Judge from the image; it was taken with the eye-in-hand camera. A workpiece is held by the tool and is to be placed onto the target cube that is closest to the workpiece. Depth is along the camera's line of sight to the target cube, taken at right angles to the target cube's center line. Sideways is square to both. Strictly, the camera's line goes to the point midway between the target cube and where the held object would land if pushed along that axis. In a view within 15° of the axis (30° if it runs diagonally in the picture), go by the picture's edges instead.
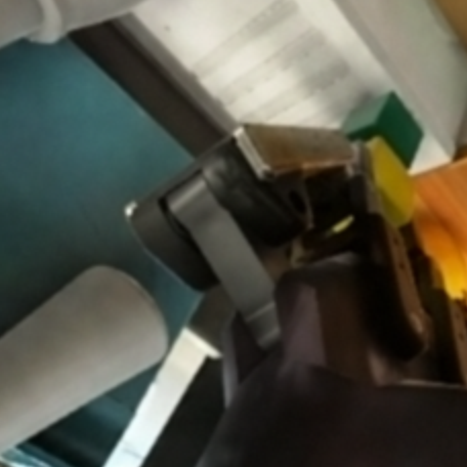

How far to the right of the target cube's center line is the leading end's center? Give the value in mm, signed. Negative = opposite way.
5
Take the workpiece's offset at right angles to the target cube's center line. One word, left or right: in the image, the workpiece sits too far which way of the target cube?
right
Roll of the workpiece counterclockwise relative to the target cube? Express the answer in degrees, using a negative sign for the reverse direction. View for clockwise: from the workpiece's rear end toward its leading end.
1
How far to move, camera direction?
3 mm away from the camera.
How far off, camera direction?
3 mm too close to the camera.
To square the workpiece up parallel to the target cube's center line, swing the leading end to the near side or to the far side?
near side
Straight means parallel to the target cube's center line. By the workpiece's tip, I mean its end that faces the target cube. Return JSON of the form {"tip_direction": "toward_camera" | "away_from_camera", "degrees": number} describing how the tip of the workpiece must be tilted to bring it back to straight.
{"tip_direction": "toward_camera", "degrees": 14}
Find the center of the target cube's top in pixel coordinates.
(368, 157)
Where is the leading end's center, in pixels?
(372, 173)
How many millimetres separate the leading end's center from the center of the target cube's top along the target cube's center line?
11 mm
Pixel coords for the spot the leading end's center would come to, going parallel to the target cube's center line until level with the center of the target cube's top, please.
(380, 157)
